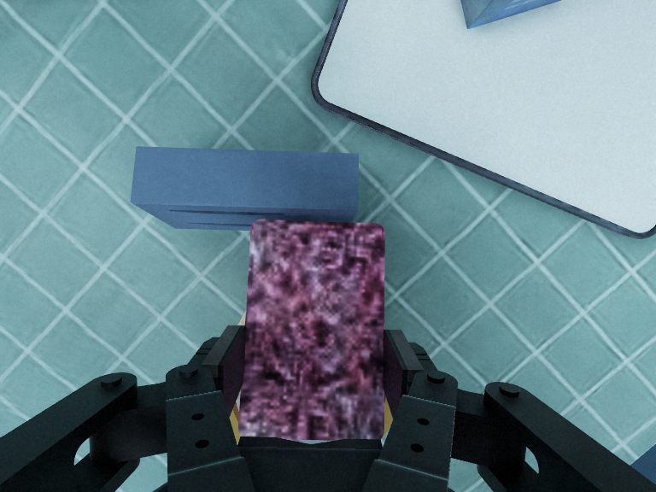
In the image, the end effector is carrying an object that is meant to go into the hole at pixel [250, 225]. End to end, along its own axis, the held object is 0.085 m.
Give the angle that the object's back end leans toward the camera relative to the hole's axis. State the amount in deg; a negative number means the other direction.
0.2
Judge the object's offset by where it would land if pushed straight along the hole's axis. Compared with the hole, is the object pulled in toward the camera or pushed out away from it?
Pulled in
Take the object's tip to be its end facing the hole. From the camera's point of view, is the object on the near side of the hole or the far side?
The near side.
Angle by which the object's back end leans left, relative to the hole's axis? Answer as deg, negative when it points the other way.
0.4
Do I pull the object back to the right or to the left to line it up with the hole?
left
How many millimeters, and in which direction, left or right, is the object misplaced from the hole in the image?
29.8 mm, right
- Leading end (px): [318, 221]
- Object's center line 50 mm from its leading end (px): [314, 344]
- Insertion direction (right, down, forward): [0.02, -0.99, 0.17]
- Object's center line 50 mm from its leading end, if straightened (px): [315, 344]
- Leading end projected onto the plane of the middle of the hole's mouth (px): [318, 217]
